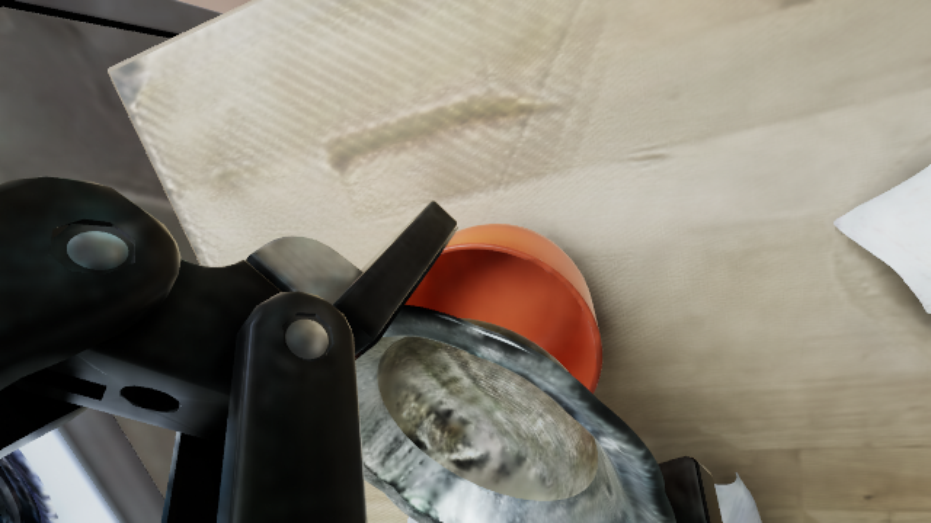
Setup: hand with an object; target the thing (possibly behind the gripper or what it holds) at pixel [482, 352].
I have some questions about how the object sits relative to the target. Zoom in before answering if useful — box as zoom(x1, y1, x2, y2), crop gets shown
zoom(320, 73, 770, 523)
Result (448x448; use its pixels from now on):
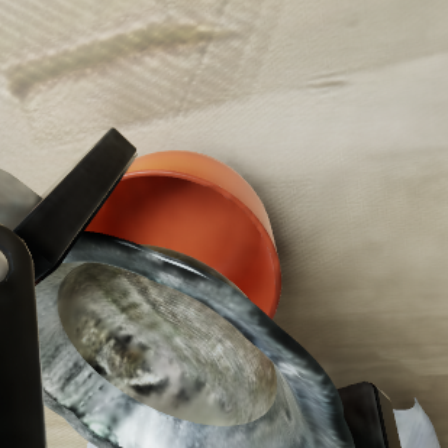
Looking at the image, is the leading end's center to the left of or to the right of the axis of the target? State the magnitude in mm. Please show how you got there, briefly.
Leading end at (177, 302), target at (161, 278)
Gap along the axis ≈ 13.5 mm
Pushed straight in, it lands at (184, 277)
Its miss has a component of 21.1 px to the right
Scale that way ≈ 3.11 px/mm
Offset = 21.1 / 3.11 = 6.8 mm
Answer: 6.8 mm right
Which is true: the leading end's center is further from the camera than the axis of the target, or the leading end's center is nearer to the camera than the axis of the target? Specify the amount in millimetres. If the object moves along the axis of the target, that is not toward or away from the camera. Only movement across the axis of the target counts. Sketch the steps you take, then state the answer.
Leading end at (177, 302), target at (161, 278)
Gap along the axis ≈ 13.5 mm
Pushed straight in, it lands at (184, 277)
Its miss has a component of 8.3 px nearer to the camera
Scale that way ≈ 2.59 px/mm
Offset = 8.3 / 2.59 = 3.2 mm
Answer: 3.2 mm nearer
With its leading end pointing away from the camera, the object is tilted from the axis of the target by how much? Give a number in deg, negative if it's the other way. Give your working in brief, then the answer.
If it were straight, the object would be seen about 37° from end-on
It's seen about 52° from end-on
Its rear end leans 52 - 37 = 15° further from the camera, so its leading end points nearer to the camera
Answer: -15
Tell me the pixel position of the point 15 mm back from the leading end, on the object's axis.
(157, 344)
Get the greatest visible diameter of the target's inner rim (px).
219
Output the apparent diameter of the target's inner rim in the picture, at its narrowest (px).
181
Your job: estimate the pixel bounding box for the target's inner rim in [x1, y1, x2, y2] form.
[61, 176, 275, 363]
